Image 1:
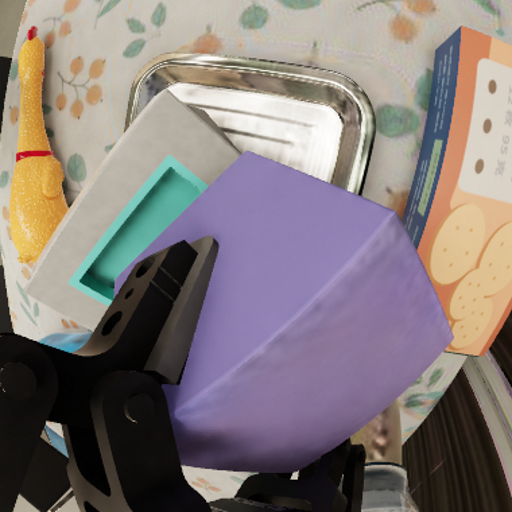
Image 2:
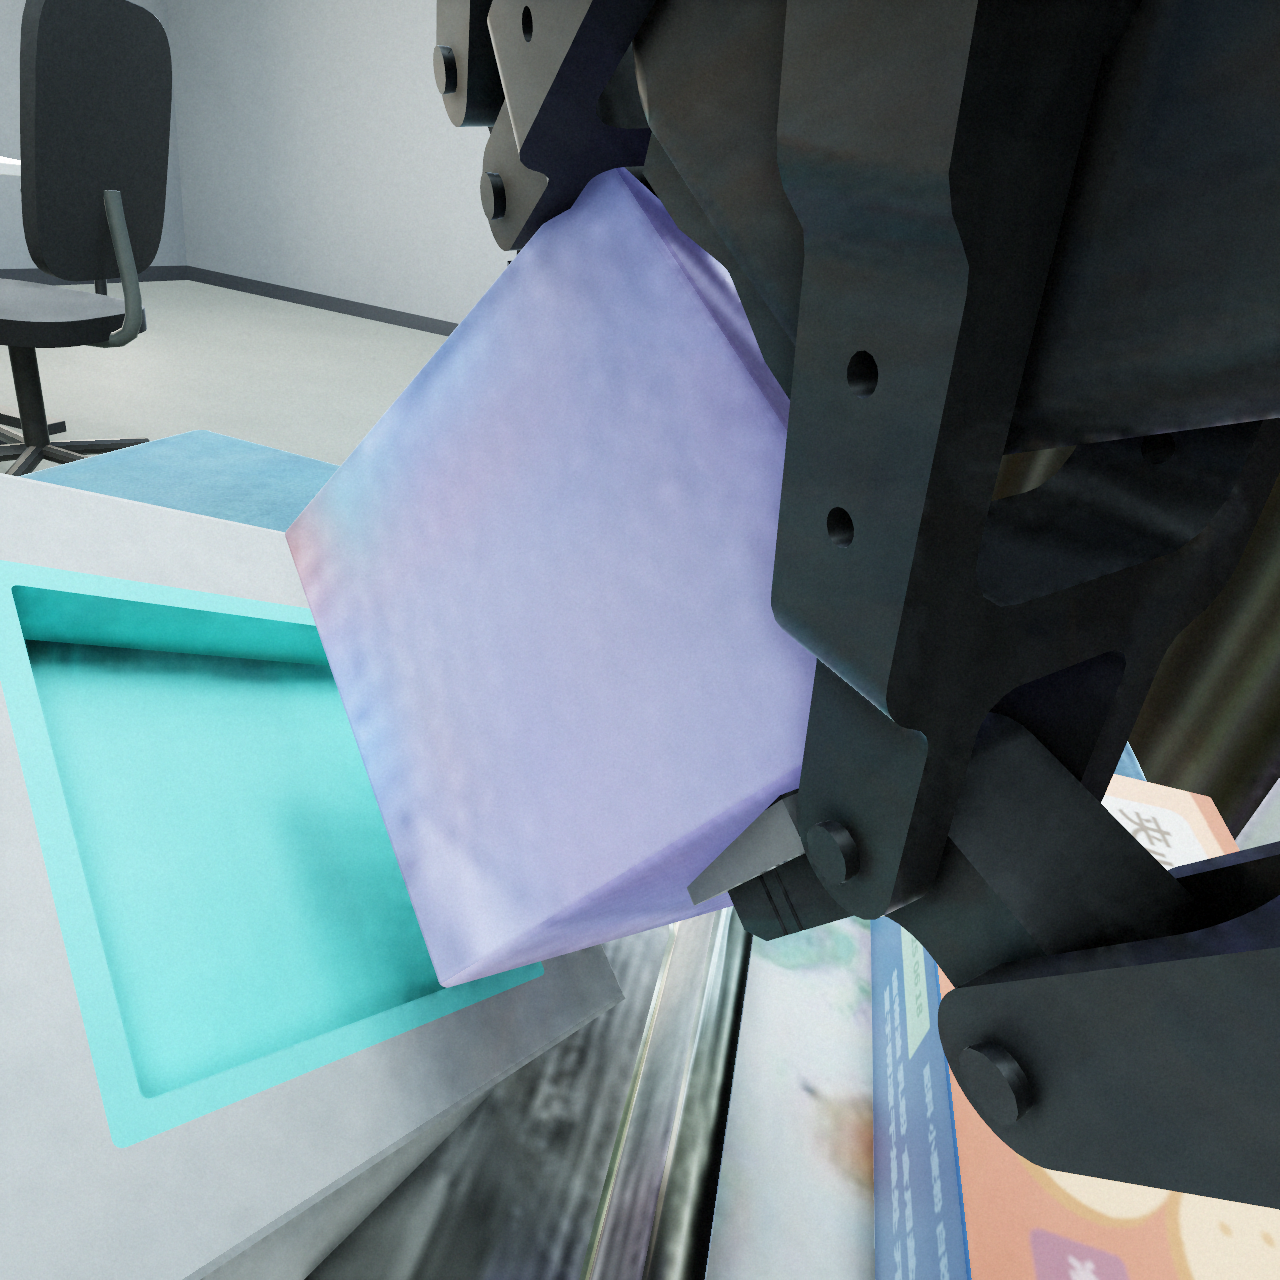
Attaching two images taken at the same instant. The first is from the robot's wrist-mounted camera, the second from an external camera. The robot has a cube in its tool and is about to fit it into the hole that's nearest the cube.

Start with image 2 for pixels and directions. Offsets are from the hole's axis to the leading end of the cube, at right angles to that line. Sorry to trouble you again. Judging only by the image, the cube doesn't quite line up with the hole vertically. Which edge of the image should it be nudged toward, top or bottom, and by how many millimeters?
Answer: Top, 13.0 mm

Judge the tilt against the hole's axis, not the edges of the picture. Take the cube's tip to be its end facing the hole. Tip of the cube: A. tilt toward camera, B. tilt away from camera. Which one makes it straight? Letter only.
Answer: A

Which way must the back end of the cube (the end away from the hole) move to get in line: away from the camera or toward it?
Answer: Away from the camera

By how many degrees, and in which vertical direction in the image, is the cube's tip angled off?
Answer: 4° down

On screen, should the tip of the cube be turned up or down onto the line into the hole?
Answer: up

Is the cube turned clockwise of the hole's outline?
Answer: Yes.

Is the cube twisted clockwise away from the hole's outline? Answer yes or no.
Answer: Yes

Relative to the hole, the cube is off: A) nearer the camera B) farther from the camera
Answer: B

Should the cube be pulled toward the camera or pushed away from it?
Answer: pulled
